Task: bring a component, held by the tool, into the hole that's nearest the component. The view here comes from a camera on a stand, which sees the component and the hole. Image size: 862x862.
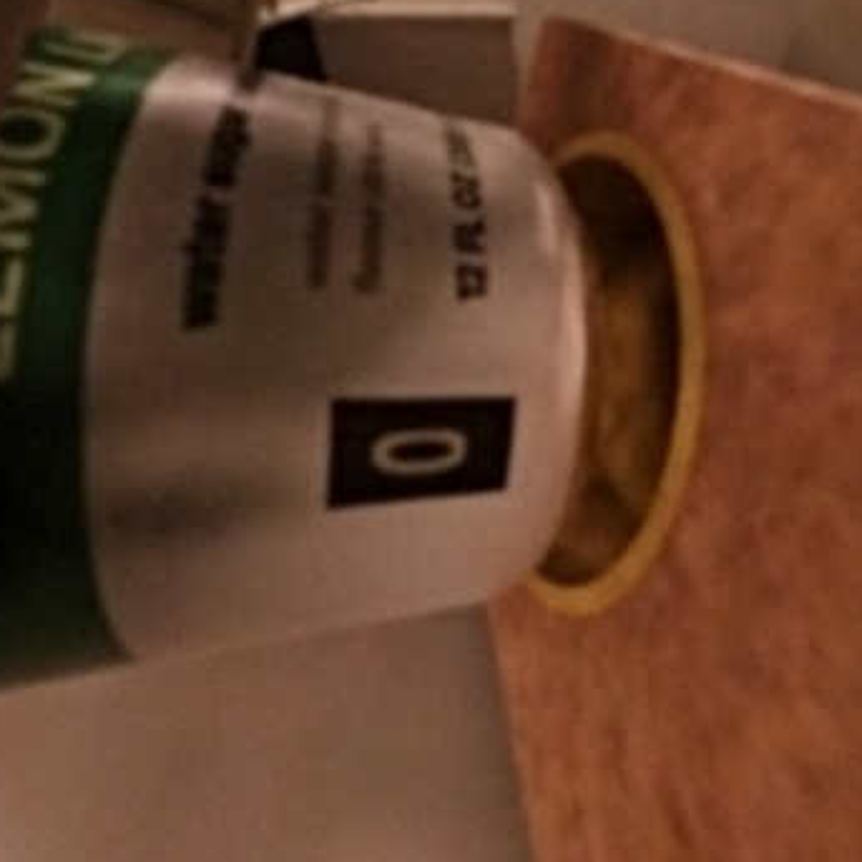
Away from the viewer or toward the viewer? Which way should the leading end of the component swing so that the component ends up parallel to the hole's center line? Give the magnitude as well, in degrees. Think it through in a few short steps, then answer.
If it were straight, the component would be seen about 67° from end-on
It's seen about 68° from end-on
Its back end leans 68 - 67 = 1° away from the viewer, so its leading end points toward the viewer
So: 1° away

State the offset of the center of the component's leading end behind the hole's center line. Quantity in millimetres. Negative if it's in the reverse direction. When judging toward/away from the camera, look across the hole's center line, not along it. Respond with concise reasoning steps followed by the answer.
Leading end at [533, 359], hole at [546, 361]
Gap along the axis ≈ 3.8 mm
Pushed straight in, it lands at [555, 360]
Its miss has a component of 8.9 px toward the viewer
Scale that way ≈ 2.55 px/mm
Offset = 8.9 / 2.55 = 3.5 mm
So: -3.5

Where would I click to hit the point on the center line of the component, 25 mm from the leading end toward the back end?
[363, 351]

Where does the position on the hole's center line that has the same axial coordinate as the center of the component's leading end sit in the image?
[525, 360]
